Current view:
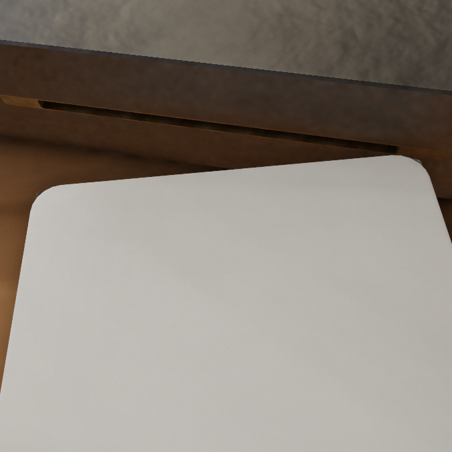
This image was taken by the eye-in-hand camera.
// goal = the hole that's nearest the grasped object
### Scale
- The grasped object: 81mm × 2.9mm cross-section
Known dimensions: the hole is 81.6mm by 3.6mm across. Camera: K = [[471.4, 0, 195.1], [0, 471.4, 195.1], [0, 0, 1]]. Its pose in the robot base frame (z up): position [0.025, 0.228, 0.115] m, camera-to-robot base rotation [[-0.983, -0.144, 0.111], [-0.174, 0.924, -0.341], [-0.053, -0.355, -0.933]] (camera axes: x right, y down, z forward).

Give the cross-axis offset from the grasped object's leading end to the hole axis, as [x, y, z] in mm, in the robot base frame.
[4.0, 0.0, -2.1]

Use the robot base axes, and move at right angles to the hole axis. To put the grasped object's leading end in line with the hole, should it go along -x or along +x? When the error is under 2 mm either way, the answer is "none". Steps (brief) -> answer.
Move right ≈ -3.8 mm, along [-1.00, 0.00, -0.09]
Move to the far side ≈ 2.4 mm, along [0.09, 0.00, -1.00]
x: -3.8 × -1.0 + 2.4 × 0.09 = 4.0 mm
Answer: +x

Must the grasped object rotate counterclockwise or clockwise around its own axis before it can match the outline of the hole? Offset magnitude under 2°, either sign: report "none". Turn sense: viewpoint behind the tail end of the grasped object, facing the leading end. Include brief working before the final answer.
Across its leading end, its midline runs from [49, 188] to [404, 156]
Matched to the hole, that would run from [45, 181] to [400, 164]
So it's rolled about 4° counterclockwise
Answer: clockwise

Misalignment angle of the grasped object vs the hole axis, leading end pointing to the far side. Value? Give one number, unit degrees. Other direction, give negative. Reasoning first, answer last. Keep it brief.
If it were straight, the grasped object would be seen about 67° from end-on
It's seen about 57° from end-on
Its tail end leans 67 - 57 = 10° to the near side, so its leading end points to the far side
Answer: 10

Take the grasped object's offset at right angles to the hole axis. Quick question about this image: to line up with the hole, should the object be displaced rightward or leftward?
It should be displaced leftward.

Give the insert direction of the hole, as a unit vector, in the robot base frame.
[0.00, -1.00, 0.00]

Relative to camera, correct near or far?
Far

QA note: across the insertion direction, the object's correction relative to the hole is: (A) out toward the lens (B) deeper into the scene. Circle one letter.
B

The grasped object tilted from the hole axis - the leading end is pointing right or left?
left

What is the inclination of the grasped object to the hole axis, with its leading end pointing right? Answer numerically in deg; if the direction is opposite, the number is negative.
-11

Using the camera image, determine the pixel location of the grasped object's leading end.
[221, 173]

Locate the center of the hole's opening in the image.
[211, 126]

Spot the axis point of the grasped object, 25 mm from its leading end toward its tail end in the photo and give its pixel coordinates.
[229, 287]

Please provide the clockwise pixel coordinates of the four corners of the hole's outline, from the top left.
[36, 99], [402, 146], [396, 154], [42, 108]

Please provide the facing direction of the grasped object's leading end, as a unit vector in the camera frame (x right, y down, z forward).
[-0.03, -0.86, 0.50]

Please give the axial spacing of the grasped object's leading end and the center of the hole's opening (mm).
11.9 mm

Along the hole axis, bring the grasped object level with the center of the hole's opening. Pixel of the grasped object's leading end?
[229, 124]
